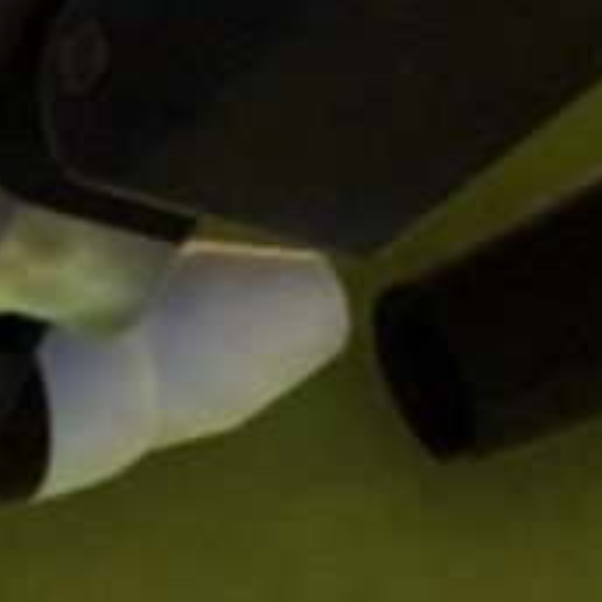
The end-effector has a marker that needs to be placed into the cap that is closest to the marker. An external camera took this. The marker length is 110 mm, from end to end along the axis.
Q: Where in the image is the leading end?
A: [320, 304]
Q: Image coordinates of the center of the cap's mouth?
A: [427, 376]
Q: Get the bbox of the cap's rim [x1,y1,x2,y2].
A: [375, 287, 479, 465]
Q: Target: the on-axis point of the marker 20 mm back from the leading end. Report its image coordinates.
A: [91, 365]
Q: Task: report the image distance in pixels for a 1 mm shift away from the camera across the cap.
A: 5.1
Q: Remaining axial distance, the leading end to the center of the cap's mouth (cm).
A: 0.51 cm
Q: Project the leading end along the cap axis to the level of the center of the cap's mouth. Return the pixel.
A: [378, 279]
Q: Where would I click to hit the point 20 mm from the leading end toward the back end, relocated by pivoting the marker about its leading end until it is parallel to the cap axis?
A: [92, 406]
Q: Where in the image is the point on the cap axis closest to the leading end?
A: [369, 402]
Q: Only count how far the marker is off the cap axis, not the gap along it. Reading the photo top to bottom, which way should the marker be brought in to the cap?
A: Toward the bottom
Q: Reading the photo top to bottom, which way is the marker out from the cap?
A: Toward the top
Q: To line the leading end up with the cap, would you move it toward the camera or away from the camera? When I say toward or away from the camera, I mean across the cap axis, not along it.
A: Toward
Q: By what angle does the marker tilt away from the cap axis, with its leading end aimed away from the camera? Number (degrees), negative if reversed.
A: 7.5
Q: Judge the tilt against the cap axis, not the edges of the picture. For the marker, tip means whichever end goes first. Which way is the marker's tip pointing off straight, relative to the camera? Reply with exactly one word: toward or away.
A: away
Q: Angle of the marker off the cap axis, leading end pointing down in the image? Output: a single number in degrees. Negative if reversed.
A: 8.0
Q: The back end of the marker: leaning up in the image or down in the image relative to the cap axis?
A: Up
